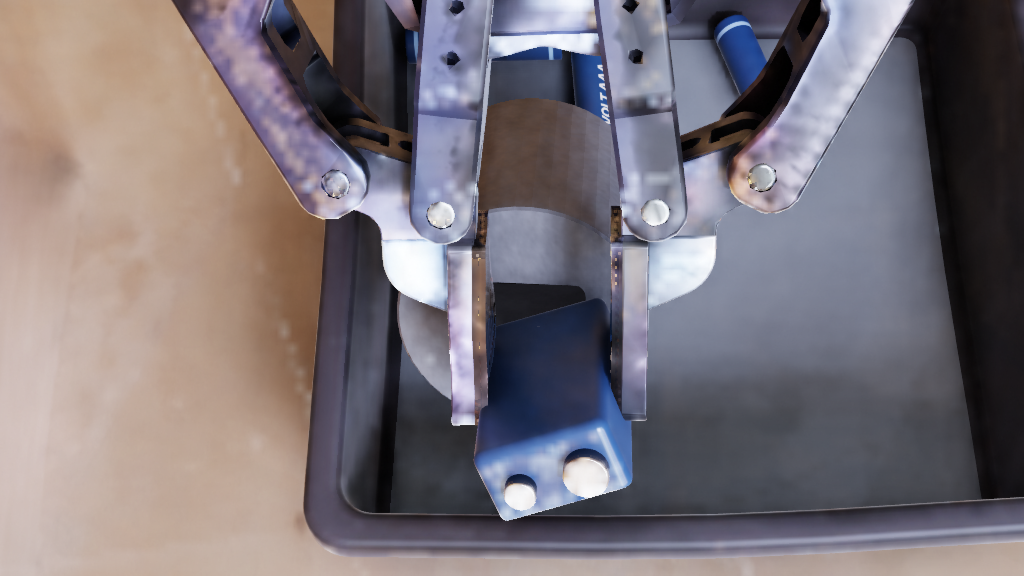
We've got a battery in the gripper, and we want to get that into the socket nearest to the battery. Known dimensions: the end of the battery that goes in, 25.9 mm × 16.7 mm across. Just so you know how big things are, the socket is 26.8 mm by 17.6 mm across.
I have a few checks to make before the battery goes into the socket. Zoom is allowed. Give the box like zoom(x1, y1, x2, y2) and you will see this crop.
zoom(390, 190, 700, 500)
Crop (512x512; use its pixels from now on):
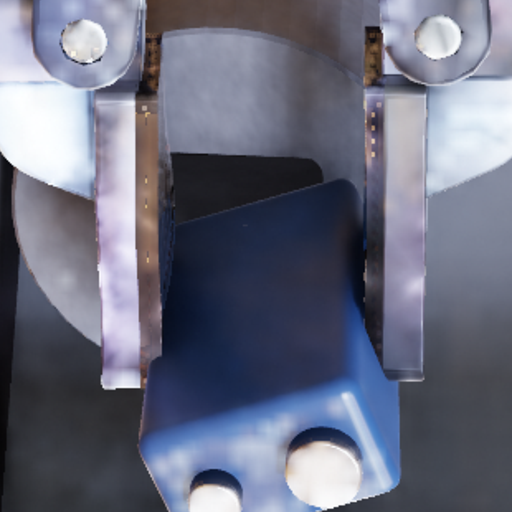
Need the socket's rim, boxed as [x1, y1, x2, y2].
[110, 149, 326, 277]
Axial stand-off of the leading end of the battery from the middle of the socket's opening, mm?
4.5 mm
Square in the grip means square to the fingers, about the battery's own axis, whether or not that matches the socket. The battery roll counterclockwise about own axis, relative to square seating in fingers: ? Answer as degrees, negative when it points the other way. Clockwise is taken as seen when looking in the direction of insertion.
18.2
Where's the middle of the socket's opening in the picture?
(218, 214)
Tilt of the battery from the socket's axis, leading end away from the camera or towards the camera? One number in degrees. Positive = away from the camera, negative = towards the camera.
0.6
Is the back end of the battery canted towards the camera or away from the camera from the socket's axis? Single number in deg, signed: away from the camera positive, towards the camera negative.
-0.6
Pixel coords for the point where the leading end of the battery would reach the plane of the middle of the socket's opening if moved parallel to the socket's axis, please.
(282, 229)
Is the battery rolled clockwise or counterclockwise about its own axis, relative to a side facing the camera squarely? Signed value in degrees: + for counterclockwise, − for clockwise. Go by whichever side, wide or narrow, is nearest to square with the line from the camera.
21.3
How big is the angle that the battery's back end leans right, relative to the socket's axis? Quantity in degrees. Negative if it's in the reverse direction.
0.7
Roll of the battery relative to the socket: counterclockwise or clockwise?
Counterclockwise
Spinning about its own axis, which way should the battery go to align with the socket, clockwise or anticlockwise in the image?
It should go clockwise.
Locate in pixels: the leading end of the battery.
(280, 248)
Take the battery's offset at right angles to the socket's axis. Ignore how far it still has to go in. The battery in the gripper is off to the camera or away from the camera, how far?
Away from the camera, 1.4 mm.
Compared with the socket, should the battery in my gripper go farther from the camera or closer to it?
It should go closer to the camera.
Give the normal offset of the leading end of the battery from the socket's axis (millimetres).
8.2 mm
